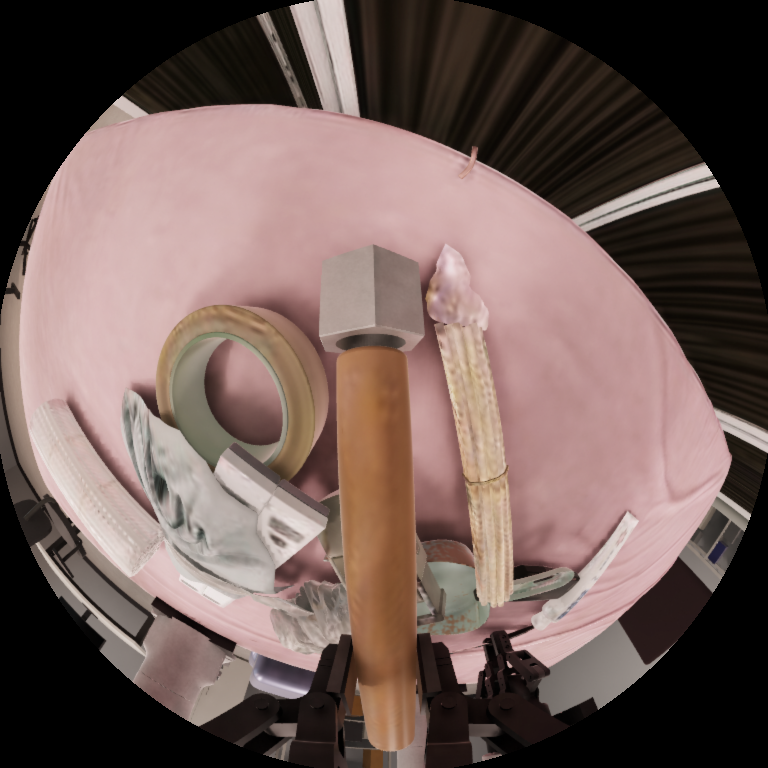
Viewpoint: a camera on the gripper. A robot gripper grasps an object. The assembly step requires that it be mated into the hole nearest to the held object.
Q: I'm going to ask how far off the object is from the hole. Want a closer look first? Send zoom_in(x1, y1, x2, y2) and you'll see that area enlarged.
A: zoom_in(210, 310, 530, 630)
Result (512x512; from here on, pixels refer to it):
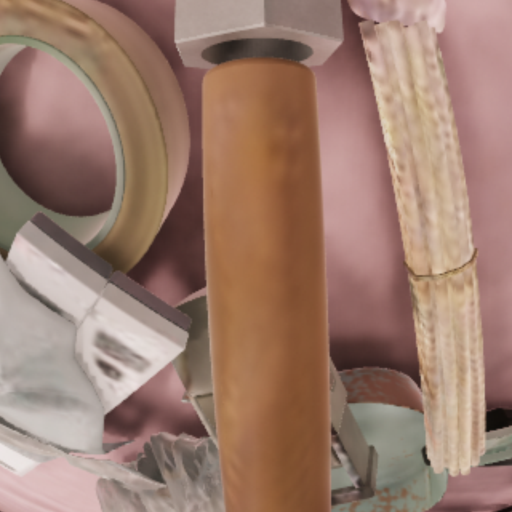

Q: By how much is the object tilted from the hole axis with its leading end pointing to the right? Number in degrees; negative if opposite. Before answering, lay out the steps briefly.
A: Leading end at (259, 74)
50 mm back along its center line: (266, 290)
If it were straight, that would be at (266, 285)
The difference has a component of 0.2 px to the right
At about 4.37 px/mm, that's 0.2 / 4.37 = 0.0 mm
Its rear end leans asin(0.0 / 50) = 0° that way
So: 0

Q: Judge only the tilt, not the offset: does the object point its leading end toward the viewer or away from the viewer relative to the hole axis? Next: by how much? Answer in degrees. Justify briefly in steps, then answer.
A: Leading end at (259, 74)
50 mm back along its center line: (266, 290)
If it were straight, that would be at (266, 285)
The difference has a component of 6.1 px toward the viewer
At about 1.17 px/mm, that's 6.1 / 1.17 = 5.2 mm
Its rear end leans asin(5.2 / 50) = 6° that way, so its leading end points away from the viewer
So: Away, 6°

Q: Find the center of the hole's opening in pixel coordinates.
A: (257, 54)

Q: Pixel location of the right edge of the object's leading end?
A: (314, 73)

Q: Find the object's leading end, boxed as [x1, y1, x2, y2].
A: [203, 54, 315, 90]

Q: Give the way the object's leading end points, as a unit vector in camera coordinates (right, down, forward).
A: [-0.04, -0.97, 0.22]

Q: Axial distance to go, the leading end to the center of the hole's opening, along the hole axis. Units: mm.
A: 5.5 mm

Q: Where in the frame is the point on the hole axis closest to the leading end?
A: (257, 76)

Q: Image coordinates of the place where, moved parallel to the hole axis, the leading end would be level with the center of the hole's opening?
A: (258, 52)
